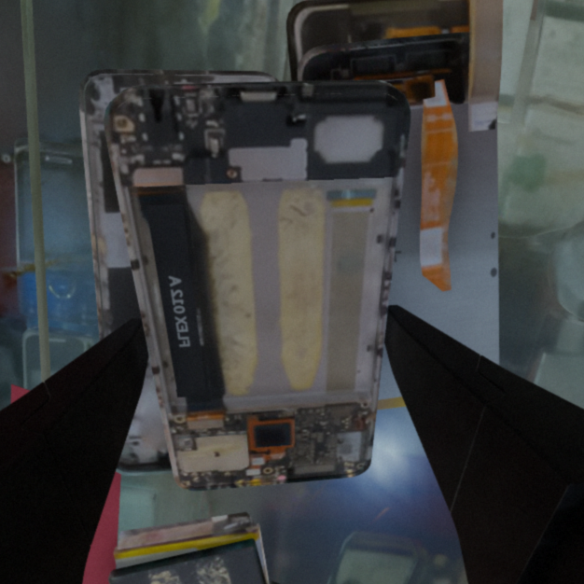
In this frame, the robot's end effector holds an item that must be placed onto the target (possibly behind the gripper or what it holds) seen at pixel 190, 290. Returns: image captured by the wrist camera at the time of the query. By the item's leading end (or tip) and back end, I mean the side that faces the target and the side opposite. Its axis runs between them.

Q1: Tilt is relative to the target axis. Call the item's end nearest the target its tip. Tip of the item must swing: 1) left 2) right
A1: 2

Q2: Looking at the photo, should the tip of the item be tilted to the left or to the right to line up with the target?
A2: To the right.

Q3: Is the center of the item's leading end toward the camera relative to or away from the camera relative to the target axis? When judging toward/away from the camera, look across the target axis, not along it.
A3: toward

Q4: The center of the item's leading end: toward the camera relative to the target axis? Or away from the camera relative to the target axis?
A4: toward

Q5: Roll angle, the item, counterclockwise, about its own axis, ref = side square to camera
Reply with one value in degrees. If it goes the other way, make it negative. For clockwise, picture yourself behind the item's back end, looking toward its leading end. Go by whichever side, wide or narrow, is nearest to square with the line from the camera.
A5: 0

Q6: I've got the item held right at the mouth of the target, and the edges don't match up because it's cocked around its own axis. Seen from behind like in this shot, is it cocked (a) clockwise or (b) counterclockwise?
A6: b

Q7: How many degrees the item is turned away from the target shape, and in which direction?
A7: 2° counterclockwise

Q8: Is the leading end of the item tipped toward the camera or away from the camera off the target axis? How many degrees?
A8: 15° toward

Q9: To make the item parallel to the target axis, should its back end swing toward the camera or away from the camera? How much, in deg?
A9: 15° toward
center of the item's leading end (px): (268, 321)
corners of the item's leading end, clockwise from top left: (100, 83), (407, 78), (366, 460), (179, 476)
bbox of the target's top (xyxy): [74, 65, 286, 477]
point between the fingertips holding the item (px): (272, 320)
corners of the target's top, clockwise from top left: (74, 65), (286, 71), (282, 469), (108, 477)
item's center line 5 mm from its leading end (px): (268, 333)
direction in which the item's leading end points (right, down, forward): [-0.10, -0.48, 0.87]
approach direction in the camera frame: [-0.08, -0.22, 0.97]
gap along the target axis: 31.2 mm
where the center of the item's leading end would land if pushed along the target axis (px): (267, 285)
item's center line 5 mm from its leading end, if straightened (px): (268, 328)
